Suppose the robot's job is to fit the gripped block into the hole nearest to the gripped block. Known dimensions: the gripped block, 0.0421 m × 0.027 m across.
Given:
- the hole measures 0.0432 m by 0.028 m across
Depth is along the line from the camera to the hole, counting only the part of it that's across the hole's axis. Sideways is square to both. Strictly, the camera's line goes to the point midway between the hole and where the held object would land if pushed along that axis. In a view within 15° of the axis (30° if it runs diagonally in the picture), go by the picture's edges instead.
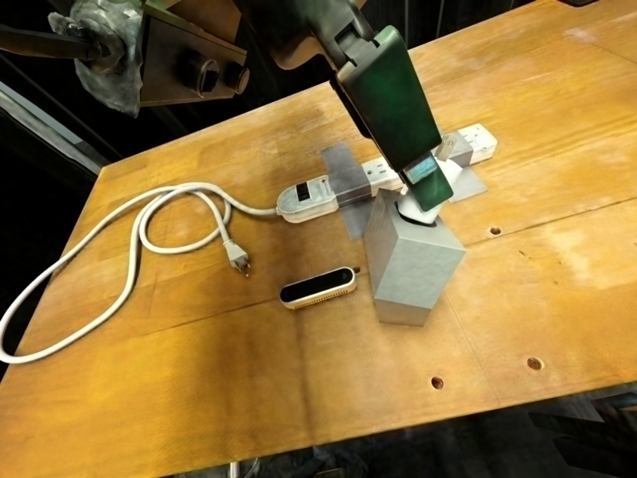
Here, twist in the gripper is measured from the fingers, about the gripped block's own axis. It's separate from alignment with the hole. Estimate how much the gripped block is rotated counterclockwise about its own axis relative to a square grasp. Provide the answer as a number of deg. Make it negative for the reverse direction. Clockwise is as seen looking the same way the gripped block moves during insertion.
-9.9
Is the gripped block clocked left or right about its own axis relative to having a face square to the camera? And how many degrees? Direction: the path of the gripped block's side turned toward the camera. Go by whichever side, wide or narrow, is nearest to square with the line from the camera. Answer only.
13.1° right
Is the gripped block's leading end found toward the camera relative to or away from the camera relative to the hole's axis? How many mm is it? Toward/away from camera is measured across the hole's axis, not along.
Can't tell exactly from this view: probably between 6 mm toward and 4 mm away. A closer look or another angle would help.
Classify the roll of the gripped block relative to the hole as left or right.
left
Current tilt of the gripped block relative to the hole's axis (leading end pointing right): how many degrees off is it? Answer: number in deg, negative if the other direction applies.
-3.4
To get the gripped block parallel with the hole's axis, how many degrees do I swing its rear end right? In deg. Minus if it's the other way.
-3.4
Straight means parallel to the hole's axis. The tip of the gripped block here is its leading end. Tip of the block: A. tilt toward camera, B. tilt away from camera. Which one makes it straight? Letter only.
B
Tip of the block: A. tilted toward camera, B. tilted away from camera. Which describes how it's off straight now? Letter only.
A
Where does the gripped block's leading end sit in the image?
(413, 210)
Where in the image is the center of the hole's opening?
(414, 213)
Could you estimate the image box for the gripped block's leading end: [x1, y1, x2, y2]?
[397, 198, 432, 224]
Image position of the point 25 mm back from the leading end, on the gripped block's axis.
(428, 180)
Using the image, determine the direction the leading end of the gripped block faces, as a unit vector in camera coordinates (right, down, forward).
[-0.24, 0.83, 0.51]
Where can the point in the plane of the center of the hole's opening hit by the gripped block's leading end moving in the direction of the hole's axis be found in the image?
(413, 212)
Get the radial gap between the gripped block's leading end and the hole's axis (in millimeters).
2
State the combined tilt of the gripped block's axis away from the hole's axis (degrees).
3.9
